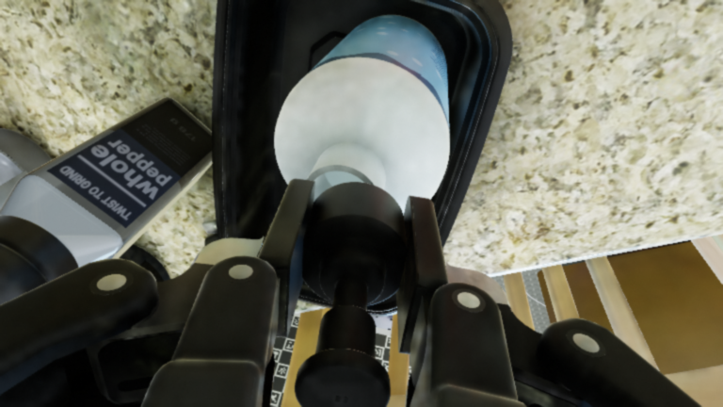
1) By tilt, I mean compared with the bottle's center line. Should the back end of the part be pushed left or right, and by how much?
Left, 6°
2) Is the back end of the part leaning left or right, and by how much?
Right, 6°
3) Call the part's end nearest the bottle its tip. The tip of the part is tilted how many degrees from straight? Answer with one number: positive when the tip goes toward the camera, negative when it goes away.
-8°
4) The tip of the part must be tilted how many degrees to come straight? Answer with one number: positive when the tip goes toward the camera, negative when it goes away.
+8°
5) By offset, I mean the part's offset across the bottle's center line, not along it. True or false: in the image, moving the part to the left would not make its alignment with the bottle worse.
True
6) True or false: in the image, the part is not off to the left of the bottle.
True
